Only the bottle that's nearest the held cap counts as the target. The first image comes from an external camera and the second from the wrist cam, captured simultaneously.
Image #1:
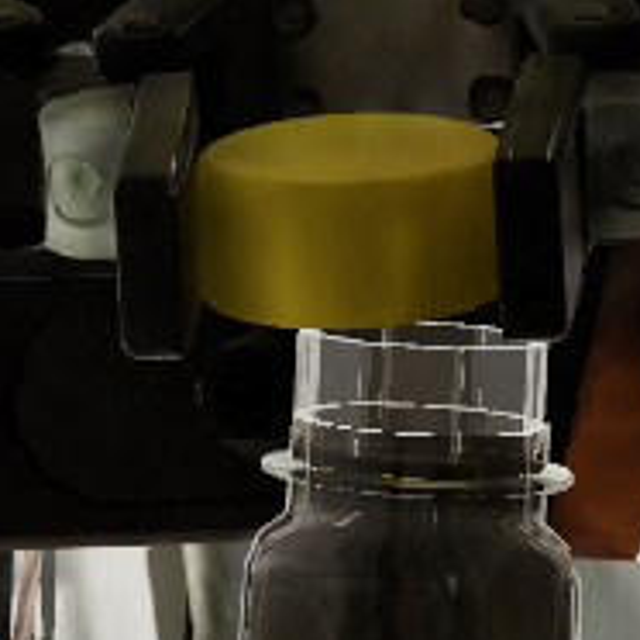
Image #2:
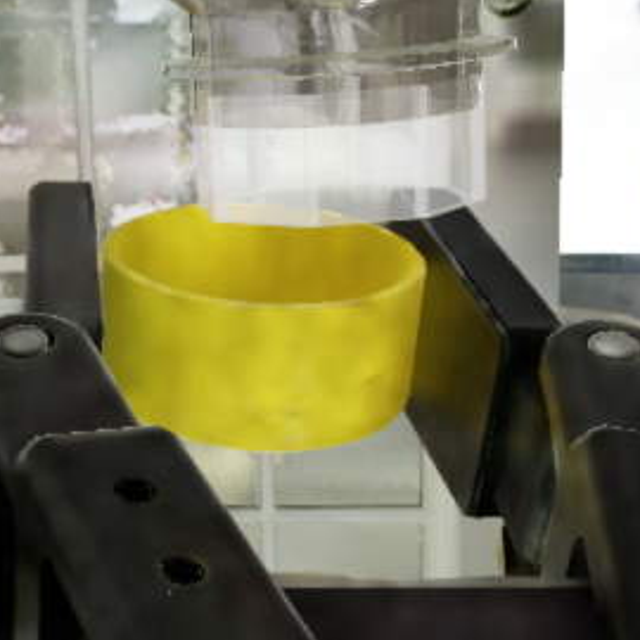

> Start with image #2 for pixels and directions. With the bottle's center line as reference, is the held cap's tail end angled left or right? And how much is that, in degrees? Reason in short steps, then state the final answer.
Leading end at x=261, y=250
10 mm back along its center line: x=254, y=335
If it were straight, that would be at x=263, y=340
The difference has a component of 9.9 px left
At about 9.28 px/mm, that's 9.9 / 9.28 = 1.1 mm
Its tail end leans asin(1.1 / 10) = 6° that way, so its leading end points right
So: Left, 6 degrees

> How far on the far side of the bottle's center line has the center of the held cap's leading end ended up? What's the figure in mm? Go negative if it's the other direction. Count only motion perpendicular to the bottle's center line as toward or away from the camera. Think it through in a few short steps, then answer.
Leading end at x=261, y=250, bottle at x=336, y=204
Gap along the axis ≈ 4.9 mm
Pushed straight on, it lands at x=259, y=204
Its miss has a component of 3.2 px away from the camera
Scale that way ≈ 1.44 px/mm
Offset = 3.2 / 1.44 = 2.2 mm
So: +2.2

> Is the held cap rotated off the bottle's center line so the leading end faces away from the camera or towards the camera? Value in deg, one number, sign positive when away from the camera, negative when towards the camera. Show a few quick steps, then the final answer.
Leading end at x=261, y=250
10 mm back along its center line: x=254, y=335
If it were straight, that would be at x=263, y=340
The difference has a component of 3.3 px away from the camera
At about 2.2 px/mm, that's 3.3 / 2.2 = 1.5 mm
Its tail end leans asin(1.5 / 10) = 9° that way, so its leading end points towards the camera
So: -9
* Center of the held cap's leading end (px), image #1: x=357, y=288
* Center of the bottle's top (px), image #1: x=424, y=333
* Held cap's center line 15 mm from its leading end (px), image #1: x=349, y=157
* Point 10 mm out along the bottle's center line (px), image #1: x=427, y=243
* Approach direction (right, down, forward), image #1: [-0.04, 0.99, 0.10]
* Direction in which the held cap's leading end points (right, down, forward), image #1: [0.05, 0.96, 0.26]
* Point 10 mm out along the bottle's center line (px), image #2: x=338, y=298
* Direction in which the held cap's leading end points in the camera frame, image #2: [0.00, -0.93, -0.38]
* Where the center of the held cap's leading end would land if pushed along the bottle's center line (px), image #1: x=355, y=333

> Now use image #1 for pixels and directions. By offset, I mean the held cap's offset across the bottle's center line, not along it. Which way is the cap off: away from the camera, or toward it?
toward

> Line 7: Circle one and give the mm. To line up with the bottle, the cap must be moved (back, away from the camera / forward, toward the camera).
Back, away from the camera, 3.1 mm
